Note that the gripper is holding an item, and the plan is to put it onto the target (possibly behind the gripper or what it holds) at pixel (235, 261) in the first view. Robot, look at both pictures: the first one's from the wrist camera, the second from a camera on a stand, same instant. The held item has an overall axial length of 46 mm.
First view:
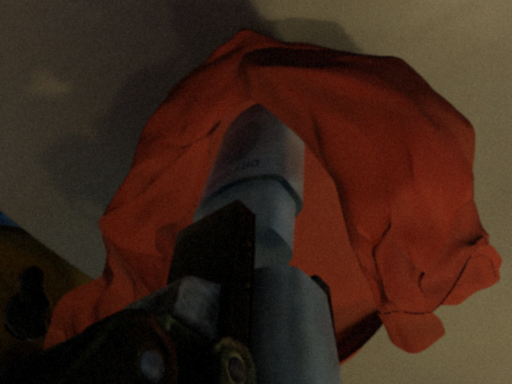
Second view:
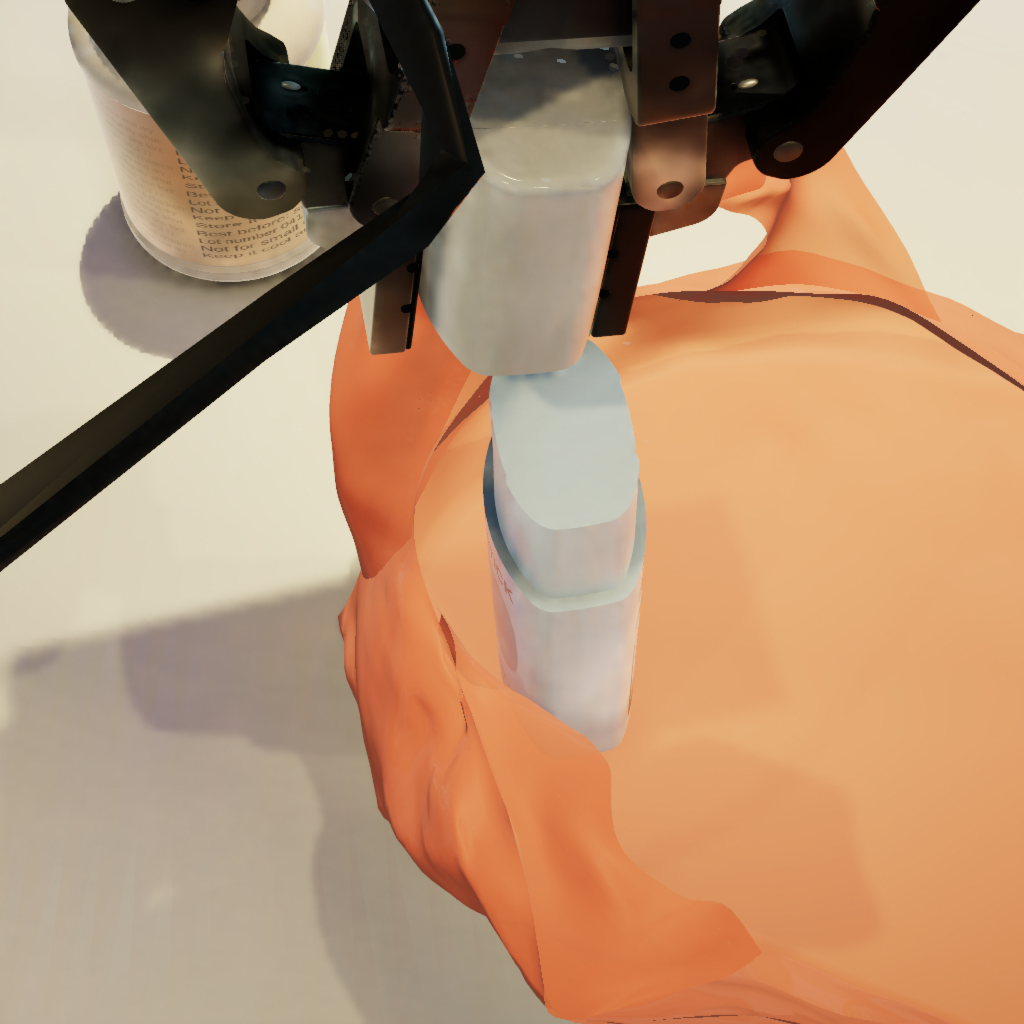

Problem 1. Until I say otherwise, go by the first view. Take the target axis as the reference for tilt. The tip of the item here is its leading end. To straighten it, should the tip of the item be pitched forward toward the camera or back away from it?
The tip should be pitched back away from the camera.
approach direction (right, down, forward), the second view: [0.03, 0.48, 0.88]
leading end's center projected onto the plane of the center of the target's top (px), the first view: (254, 232)
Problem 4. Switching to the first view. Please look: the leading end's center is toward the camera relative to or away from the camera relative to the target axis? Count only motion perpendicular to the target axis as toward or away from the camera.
toward
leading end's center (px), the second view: (502, 267)
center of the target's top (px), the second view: (563, 429)
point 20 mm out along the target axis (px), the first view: (225, 308)
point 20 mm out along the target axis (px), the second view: (562, 368)
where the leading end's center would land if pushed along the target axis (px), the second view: (508, 372)
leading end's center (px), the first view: (240, 313)
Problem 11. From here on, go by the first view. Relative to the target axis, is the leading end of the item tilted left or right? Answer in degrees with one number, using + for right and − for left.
-8
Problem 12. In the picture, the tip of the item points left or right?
left
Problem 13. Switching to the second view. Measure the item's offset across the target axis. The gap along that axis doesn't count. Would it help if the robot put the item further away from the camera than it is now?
No
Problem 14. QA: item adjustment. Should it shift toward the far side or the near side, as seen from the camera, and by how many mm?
Near side, 12 mm
